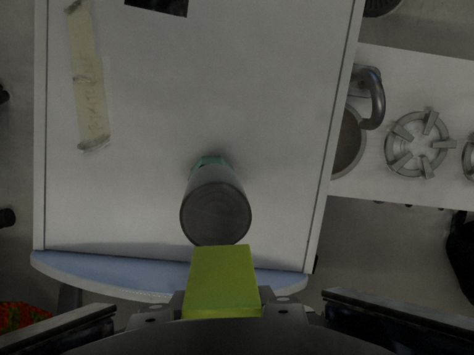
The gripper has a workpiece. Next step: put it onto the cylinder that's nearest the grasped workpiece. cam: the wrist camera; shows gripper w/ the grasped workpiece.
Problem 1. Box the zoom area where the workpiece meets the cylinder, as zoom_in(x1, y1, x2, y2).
zoom_in(60, 95, 320, 355)
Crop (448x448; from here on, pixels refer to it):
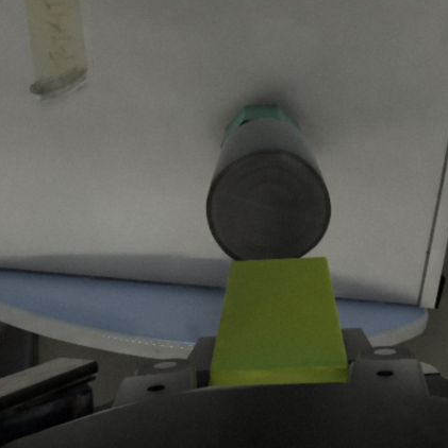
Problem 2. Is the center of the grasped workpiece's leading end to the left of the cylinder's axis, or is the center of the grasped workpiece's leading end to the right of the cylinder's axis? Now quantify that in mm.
2.2 mm right
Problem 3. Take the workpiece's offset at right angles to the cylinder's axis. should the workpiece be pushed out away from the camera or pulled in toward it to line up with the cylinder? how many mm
pulled in toward the camera, 20.5 mm
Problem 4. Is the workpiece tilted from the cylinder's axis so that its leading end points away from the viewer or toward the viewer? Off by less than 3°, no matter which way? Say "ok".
ok
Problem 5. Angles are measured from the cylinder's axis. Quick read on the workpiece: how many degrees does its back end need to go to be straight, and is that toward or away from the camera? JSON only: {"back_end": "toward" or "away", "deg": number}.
{"back_end": "away", "deg": 2.0}
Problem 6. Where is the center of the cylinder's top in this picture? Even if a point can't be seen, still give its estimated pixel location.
(268, 210)
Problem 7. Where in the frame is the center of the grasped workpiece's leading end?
(281, 302)
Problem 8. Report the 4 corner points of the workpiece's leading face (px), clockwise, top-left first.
(231, 260), (326, 255), (329, 343), (236, 348)
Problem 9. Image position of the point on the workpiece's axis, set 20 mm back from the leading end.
(281, 335)
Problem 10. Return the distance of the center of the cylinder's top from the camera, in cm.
21.3 cm
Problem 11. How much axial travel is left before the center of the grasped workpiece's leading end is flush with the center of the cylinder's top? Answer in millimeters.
28.6 mm
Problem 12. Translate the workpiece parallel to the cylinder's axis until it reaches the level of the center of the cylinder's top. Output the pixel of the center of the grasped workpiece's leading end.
(278, 263)
